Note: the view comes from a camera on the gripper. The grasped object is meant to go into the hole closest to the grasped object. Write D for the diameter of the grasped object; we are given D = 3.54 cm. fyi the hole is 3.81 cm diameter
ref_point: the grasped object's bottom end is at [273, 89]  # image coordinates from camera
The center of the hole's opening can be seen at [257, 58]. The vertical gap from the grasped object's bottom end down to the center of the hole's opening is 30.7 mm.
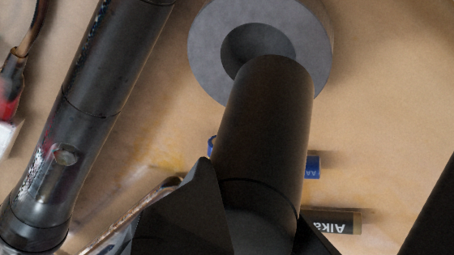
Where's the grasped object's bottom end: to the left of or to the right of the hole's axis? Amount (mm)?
11 mm right
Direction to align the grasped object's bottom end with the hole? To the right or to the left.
left
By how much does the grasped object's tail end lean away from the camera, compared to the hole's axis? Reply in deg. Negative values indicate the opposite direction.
0.7
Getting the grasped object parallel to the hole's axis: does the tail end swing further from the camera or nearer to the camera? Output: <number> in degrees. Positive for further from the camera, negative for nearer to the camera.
-0.7
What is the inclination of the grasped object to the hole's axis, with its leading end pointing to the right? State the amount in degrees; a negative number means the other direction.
-1.0
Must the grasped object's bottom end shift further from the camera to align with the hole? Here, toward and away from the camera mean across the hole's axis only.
yes
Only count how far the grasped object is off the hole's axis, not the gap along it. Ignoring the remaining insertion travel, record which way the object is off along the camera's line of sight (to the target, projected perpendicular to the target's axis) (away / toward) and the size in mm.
Toward, 5 mm
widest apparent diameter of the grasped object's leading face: 80 px
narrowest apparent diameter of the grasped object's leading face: 67 px
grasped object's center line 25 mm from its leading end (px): [266, 122]
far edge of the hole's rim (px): [249, 88]
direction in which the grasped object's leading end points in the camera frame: [0.17, -0.56, 0.81]
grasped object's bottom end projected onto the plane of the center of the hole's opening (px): [282, 56]
